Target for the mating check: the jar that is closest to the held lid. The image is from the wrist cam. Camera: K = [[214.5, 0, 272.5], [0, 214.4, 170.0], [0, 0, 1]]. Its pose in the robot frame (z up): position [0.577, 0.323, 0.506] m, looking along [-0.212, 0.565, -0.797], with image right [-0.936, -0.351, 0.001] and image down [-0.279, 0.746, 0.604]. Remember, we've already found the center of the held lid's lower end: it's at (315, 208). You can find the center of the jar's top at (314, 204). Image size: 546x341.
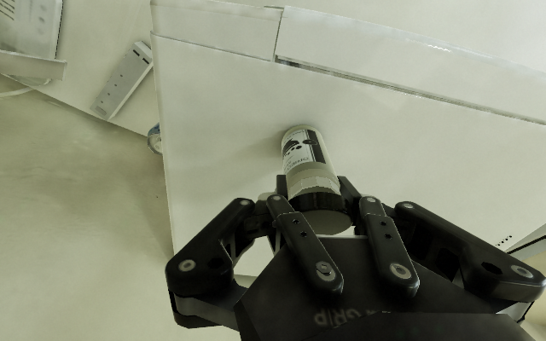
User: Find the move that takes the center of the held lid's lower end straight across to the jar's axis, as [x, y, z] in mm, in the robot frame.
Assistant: [-1.6, 2.2, 0.0]

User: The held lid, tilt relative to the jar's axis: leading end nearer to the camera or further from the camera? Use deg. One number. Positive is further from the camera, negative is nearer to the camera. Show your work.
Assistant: Leading end at (315, 208)
10 mm back along its center line: (317, 222)
If it were straight, that would be at (318, 220)
The difference has a component of 2.4 px further from the camera
At about 0.99 px/mm, that's 2.4 / 0.99 = 2.4 mm
Its rear end leans asin(2.4 / 10) = 14° that way, so its leading end points nearer to the camera
Answer: -14

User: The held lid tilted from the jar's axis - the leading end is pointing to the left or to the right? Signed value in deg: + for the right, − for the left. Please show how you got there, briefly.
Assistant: Leading end at (315, 208)
10 mm back along its center line: (317, 222)
If it were straight, that would be at (318, 220)
The difference has a component of 1.3 px to the left
At about 1.56 px/mm, that's 1.3 / 1.56 = 0.8 mm
Its rear end leans asin(0.8 / 10) = 5° that way, so its leading end points to the right
Answer: 5

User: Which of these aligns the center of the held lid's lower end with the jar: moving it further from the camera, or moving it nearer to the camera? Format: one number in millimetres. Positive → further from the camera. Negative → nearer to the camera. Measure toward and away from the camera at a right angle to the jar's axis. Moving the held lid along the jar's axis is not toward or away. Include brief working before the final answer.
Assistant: Leading end at (315, 208), jar at (314, 204)
Gap along the axis ≈ 6.2 mm
Pushed straight on, it lands at (314, 202)
Its miss has a component of 2.7 px nearer to the camera
Scale that way ≈ 0.98 px/mm
Offset = 2.7 / 0.98 = 2.8 mm
Answer: 2.8

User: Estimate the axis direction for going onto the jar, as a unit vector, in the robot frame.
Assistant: [0.00, 0.00, -1.00]

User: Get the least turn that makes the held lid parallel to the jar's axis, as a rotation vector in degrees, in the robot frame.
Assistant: [14, 4, 0]

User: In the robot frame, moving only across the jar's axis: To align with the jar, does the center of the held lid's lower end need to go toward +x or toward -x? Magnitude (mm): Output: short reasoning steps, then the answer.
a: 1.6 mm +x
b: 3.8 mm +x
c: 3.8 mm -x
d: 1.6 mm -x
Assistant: Move to the right ≈ 0.0 mm, along [-0.81, -0.58, 0.00]
Move further from the camera ≈ 2.7 mm, along [-0.58, 0.81, 0.00]
x: 0.0 × -0.81 + 2.7 × -0.58 = -1.6 mm
Answer: d
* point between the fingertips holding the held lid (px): (309, 185)
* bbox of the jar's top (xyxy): [288, 184, 342, 222]
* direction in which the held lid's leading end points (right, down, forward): [0.02, -0.79, 0.61]
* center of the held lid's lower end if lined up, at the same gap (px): (316, 211)
